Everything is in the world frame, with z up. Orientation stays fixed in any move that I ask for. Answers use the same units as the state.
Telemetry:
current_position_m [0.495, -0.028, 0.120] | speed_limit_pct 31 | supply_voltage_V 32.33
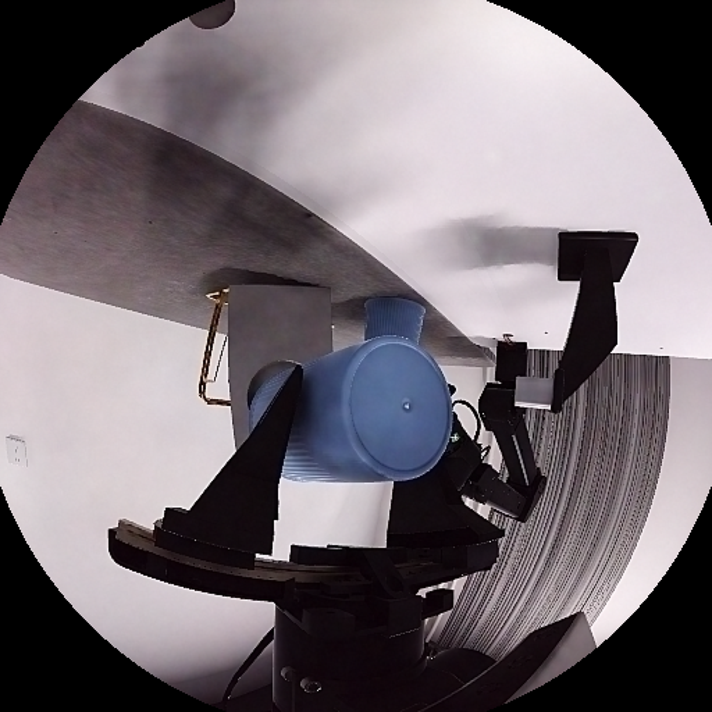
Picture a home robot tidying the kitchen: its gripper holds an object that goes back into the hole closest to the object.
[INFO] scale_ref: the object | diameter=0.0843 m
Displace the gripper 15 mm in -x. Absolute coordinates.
[0.480, -0.028, 0.120]
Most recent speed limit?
31%
